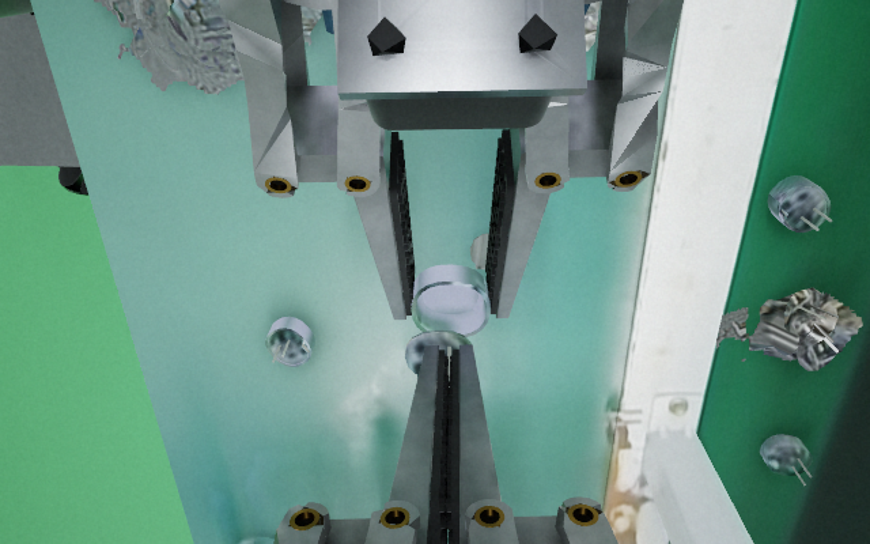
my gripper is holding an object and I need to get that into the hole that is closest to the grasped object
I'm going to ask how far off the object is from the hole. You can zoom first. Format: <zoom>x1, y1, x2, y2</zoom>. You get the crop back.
<zoom>360, 250, 540, 430</zoom>
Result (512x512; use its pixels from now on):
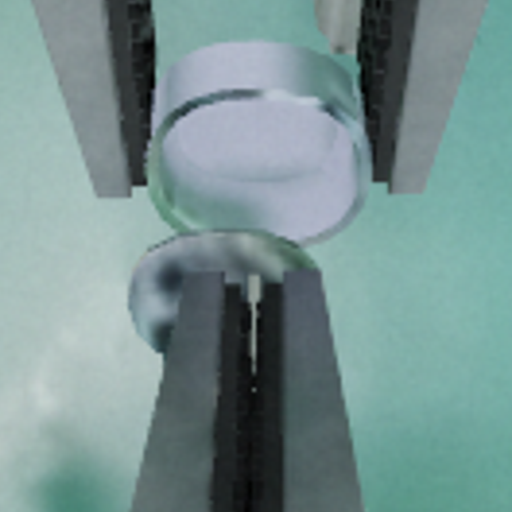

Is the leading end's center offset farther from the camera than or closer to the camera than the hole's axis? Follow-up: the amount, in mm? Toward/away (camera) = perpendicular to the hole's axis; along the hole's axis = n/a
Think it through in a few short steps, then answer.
Leading end at (226, 296), hole at (259, 171)
Gap along the axis ≈ 3.2 mm
Pushed straight in, it lands at (226, 280)
Its miss has a component of 109.2 px farther from the camera
Scale that way ≈ 6.9 px/mm
Offset = 109.2 / 6.9 = 15.8 mm
Final answer: Farther, 15.8 mm

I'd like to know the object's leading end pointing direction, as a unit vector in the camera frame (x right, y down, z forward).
[0.03, -0.47, 0.88]

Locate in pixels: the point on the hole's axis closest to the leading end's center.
(259, 185)
